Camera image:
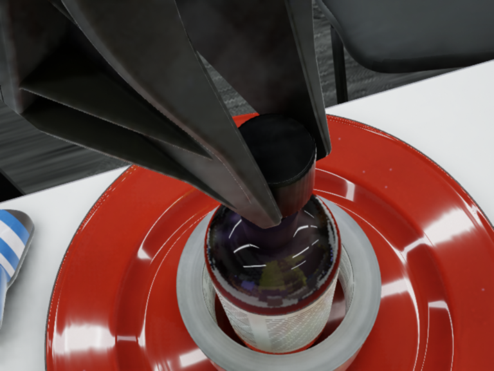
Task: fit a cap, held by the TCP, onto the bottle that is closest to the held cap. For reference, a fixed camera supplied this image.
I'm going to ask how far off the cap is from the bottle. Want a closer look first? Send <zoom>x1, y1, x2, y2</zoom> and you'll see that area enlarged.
<zoom>210, 160, 360, 310</zoom>
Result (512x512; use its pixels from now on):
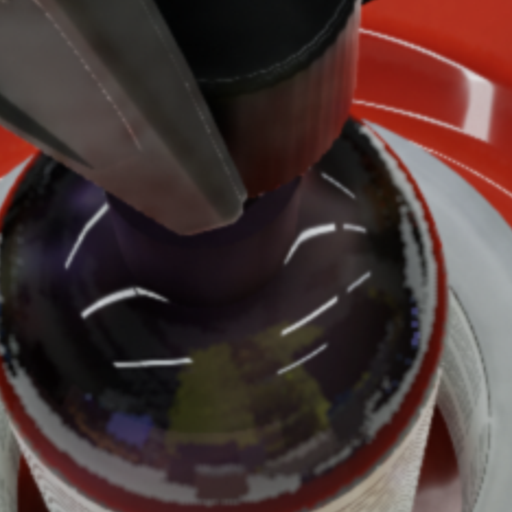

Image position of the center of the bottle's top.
(200, 151)

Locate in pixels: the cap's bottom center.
(216, 76)

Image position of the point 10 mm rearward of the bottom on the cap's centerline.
(214, 23)

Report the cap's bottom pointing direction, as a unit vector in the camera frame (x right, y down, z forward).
[0.06, 0.48, 0.87]

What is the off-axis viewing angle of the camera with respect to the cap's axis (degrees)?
29°

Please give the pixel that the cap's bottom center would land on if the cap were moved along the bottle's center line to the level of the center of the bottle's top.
(221, 164)

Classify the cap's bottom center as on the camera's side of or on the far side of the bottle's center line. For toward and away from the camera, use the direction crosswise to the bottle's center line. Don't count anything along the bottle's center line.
camera's side

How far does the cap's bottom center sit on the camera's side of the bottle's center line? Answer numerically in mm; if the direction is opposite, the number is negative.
1.7

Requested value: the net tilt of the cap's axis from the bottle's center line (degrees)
1°
